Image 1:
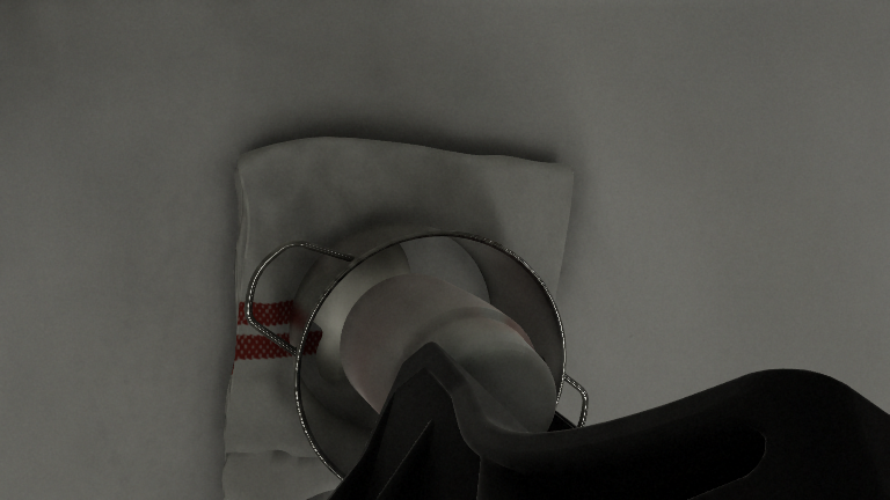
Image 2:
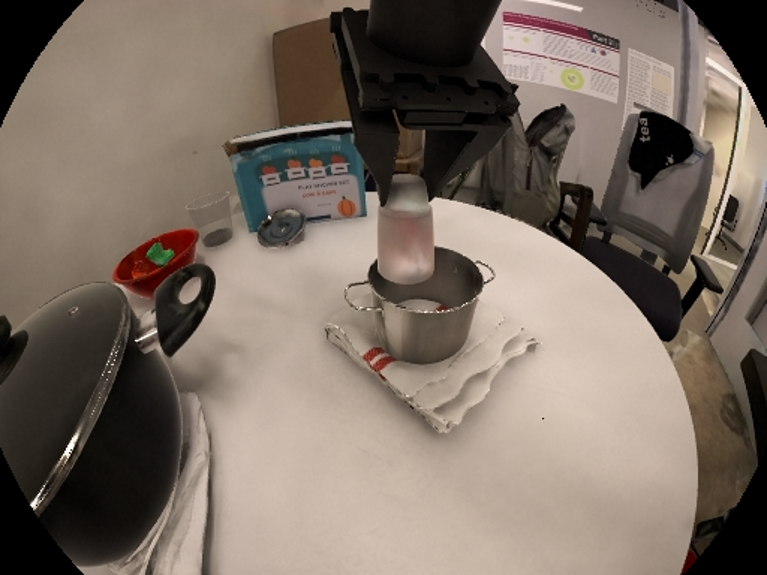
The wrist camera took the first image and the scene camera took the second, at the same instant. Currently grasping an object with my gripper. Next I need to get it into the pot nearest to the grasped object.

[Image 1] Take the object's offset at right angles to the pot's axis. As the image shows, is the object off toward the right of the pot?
No
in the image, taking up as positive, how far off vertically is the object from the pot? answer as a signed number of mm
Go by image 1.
+12.5 mm
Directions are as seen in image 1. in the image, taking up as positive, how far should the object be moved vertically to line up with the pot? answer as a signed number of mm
-12.5 mm
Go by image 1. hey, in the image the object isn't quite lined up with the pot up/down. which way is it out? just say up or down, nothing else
up
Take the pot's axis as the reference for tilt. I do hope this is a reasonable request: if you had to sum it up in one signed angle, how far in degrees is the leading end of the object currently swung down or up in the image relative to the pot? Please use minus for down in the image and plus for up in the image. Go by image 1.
+2°
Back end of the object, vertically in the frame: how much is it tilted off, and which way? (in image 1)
2°, down
